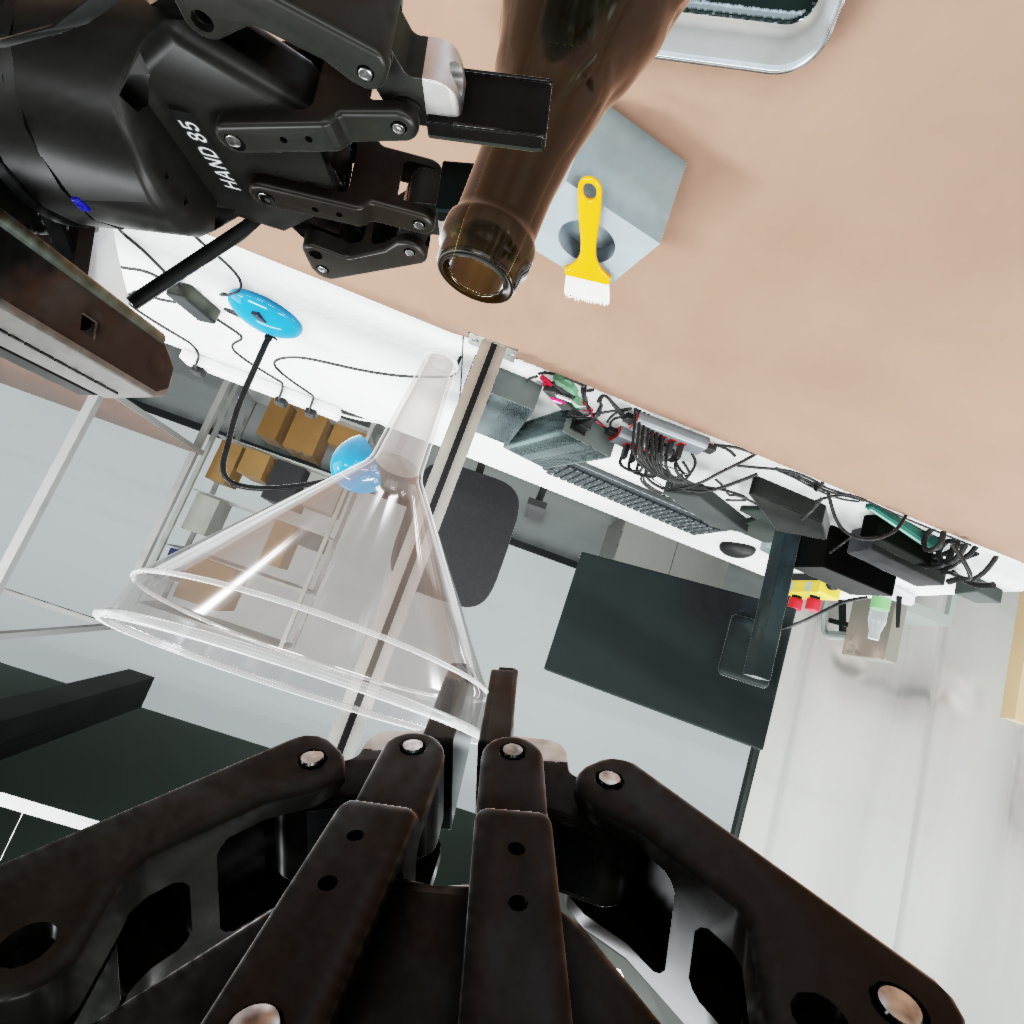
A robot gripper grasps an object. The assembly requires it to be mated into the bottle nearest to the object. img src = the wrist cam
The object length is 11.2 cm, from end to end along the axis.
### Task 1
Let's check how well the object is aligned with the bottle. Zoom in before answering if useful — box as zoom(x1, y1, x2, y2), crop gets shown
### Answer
zoom(320, 230, 610, 520)
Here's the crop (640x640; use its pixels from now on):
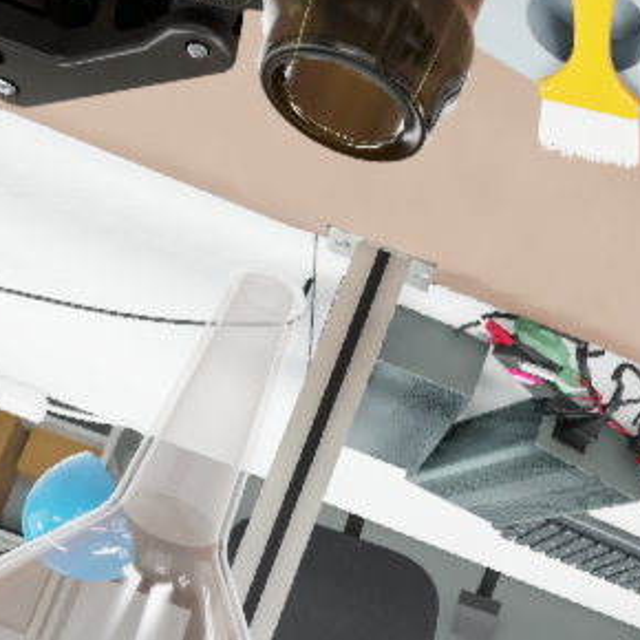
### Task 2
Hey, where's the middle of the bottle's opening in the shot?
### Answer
(342, 106)
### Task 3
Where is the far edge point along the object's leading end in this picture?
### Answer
(259, 310)
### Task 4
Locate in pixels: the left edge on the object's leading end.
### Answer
(231, 270)
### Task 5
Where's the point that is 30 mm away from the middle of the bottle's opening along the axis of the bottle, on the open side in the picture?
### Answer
(275, 273)
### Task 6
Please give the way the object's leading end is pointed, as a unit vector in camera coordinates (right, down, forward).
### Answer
[0.27, -0.86, 0.42]
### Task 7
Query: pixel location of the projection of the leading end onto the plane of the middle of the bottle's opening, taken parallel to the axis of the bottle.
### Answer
(337, 115)
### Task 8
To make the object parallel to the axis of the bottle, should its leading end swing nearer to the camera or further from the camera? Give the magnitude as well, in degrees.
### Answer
14 degrees nearer
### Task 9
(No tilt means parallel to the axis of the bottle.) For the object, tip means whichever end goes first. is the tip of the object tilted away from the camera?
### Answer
yes
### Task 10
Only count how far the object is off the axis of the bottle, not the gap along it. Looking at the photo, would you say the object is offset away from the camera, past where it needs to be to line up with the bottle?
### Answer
Yes
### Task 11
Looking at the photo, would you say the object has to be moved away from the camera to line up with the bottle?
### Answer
No
